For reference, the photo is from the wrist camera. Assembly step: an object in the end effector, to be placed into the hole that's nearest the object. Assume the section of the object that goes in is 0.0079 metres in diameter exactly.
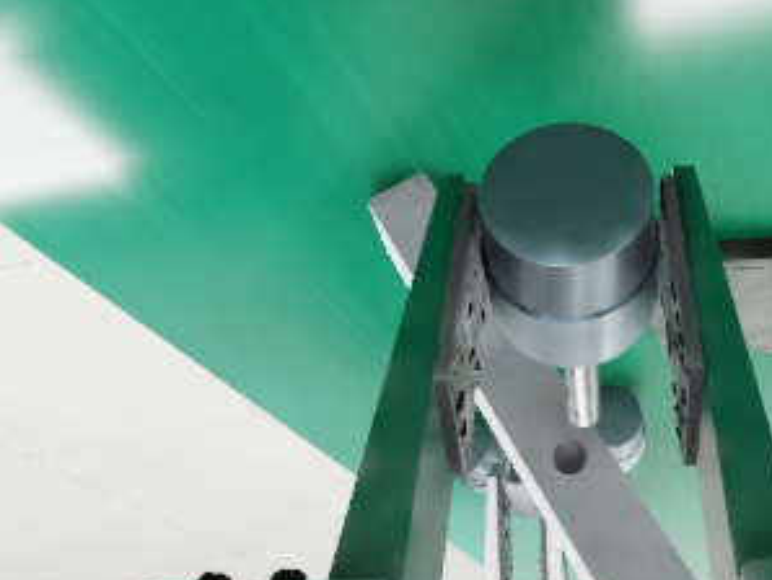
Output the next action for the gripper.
Move the object 5.0 mm to the left and 4.9 mm toward the viewer. Then guide it straight in.

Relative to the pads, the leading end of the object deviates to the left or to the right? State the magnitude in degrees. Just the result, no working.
0°

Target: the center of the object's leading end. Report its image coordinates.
(583, 411)

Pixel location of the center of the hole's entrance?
(569, 457)

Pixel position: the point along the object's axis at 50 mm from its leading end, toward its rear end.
(576, 311)

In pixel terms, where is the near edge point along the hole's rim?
(572, 474)

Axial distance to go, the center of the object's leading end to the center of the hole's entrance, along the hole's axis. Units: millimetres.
15.0 mm

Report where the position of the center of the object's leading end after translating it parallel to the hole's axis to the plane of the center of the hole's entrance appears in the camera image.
(586, 434)
